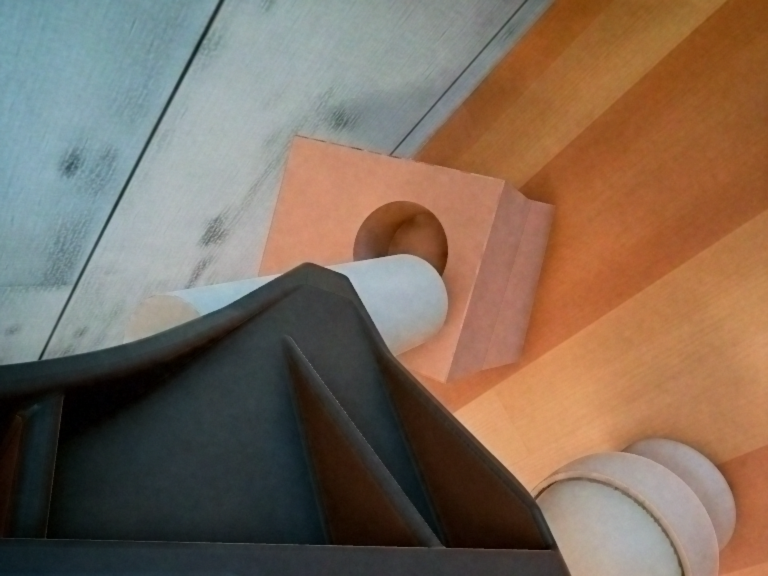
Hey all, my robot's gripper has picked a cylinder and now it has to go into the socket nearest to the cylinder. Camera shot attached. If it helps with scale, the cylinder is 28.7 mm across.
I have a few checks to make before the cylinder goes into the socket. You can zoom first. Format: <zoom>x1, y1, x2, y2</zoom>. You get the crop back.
<zoom>140, 70, 520, 450</zoom>
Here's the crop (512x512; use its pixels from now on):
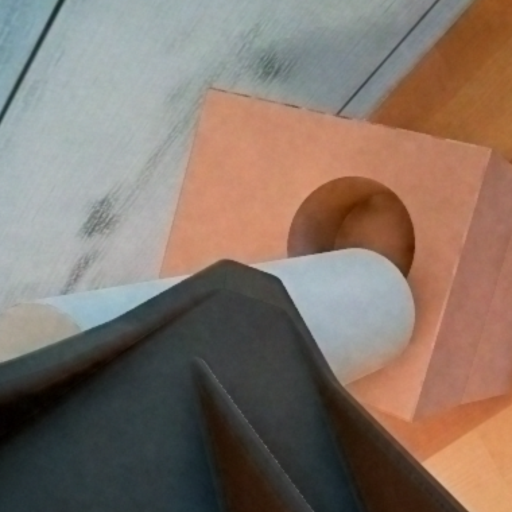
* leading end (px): [358, 309]
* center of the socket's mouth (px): [348, 245]
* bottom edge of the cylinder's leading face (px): [356, 370]
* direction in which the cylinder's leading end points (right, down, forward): [0.51, -0.13, 0.85]
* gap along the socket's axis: 2.8 mm
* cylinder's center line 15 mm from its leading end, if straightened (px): [331, 309]
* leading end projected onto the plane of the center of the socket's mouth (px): [363, 310]

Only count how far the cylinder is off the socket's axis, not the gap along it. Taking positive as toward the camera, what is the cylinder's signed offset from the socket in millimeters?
+5.6 mm

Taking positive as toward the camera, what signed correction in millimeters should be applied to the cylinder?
-5.6 mm

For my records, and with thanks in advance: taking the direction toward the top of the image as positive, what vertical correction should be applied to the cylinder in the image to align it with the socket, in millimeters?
+14.7 mm

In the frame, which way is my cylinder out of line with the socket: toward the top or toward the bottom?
bottom

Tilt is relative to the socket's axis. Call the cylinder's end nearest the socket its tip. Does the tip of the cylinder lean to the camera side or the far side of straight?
It leans to the camera side, by 5°.

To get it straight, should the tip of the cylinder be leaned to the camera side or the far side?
Lean it 5° to the far side.

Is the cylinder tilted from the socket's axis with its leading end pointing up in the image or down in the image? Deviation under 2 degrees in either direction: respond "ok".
up

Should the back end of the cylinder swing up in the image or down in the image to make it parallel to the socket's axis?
up
